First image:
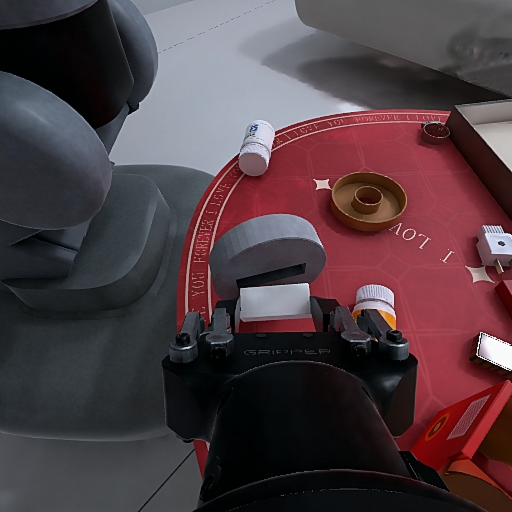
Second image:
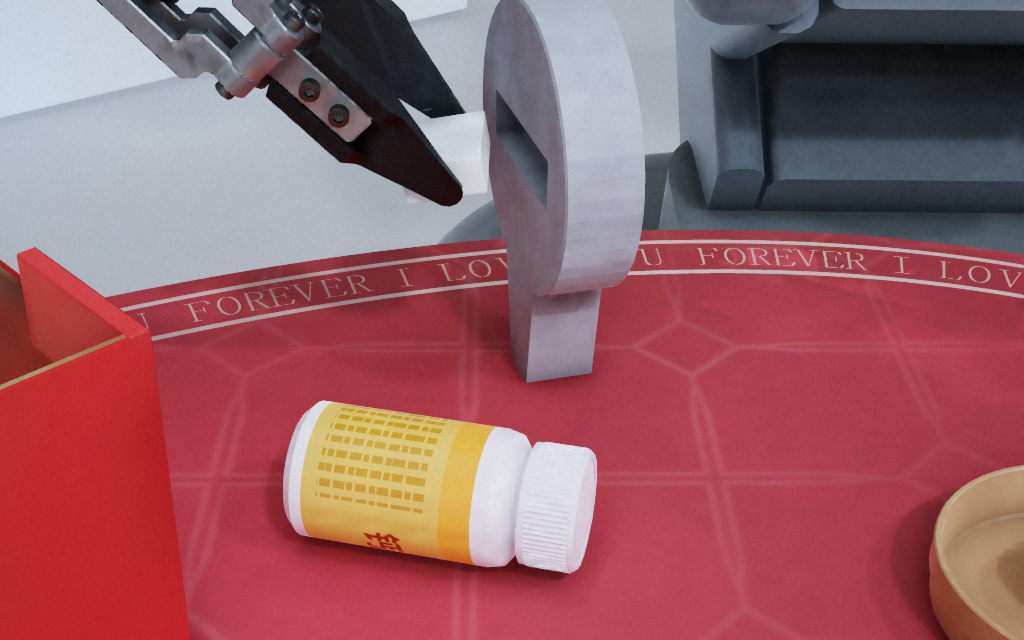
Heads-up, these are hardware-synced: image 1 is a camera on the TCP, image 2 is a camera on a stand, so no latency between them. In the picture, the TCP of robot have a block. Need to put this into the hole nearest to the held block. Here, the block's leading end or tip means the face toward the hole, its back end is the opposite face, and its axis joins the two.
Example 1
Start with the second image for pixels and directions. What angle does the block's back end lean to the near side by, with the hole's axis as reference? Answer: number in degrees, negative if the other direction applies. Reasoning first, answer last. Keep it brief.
If it were straight, the block would be seen about 76° from end-on
It's seen about 94° from end-on
Its back end leans 94 - 76 = 18° to the far side, so its leading end points to the near side
=> -18

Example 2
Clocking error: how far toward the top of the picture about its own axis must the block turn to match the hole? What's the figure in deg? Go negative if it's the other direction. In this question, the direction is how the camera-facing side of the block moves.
-10

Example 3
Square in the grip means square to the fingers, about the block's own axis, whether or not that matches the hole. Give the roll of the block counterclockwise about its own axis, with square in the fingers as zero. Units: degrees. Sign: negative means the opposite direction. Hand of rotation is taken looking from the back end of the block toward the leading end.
10

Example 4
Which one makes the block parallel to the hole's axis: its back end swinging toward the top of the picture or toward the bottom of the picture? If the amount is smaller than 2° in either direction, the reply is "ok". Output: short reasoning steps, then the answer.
Leading end at x=485, y=149
10 mm back along its center line: x=452, y=155
If it were straight, that would be at x=452, y=153
The difference has a component of 1.9 px toward the bottom of the picture
At about 3.48 px/mm, that's 1.9 / 3.48 = 0.5 mm
Its back end leans asin(0.5 / 10) = 3° that way, so its leading end points toward the top of the picture
=> up

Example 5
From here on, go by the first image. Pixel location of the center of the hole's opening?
x=271, y=276

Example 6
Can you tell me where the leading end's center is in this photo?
x=274, y=287

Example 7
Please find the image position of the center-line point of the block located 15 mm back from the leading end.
x=275, y=307

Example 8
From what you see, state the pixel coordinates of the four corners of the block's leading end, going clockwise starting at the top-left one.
x=239, y=288, x=308, y=282, x=309, y=287, x=243, y=292

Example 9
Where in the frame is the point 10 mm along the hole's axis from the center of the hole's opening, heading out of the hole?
x=275, y=287

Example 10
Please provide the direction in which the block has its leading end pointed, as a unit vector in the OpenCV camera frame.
[-0.01, -0.91, 0.42]

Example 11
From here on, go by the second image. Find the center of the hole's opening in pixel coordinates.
x=520, y=147

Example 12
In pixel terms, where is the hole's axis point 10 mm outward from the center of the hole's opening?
x=487, y=150

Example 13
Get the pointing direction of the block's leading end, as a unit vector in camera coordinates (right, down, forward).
[0.99, -0.15, -0.07]

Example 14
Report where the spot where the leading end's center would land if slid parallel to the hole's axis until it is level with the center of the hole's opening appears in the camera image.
x=519, y=145

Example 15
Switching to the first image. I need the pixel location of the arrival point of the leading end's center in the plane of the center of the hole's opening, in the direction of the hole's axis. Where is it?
x=270, y=276

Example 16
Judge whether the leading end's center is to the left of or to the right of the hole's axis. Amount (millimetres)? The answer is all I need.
0.7 mm left
